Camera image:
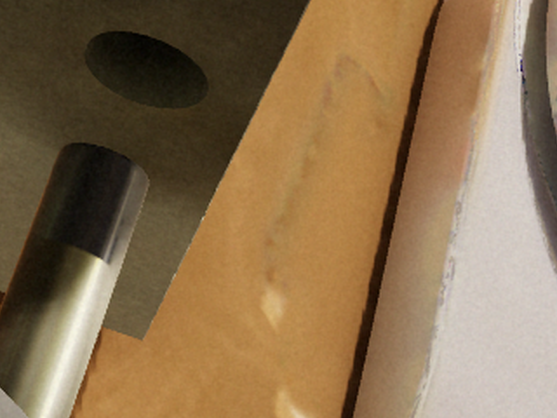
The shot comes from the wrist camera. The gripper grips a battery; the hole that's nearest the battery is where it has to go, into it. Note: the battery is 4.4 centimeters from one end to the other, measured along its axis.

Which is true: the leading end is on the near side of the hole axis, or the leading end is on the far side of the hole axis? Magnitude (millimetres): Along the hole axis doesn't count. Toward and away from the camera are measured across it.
2.7 mm to the far side
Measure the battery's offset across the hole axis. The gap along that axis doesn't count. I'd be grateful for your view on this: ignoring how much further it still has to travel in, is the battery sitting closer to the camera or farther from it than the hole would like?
farther
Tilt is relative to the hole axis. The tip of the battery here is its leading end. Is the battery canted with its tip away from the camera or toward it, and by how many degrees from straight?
Tip toward the camera, 2°
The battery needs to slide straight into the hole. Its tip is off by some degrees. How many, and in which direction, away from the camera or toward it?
2 degrees, toward the camera.
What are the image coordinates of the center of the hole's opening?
(146, 70)
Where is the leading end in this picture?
(108, 157)
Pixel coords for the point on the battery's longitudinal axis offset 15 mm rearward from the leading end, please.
(63, 281)
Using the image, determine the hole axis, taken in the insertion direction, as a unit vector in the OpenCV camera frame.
[0.28, -0.82, 0.50]
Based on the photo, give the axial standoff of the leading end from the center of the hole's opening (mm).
10.1
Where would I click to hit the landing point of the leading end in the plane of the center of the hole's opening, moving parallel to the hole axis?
(135, 80)
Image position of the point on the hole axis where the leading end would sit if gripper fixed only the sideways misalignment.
(118, 148)
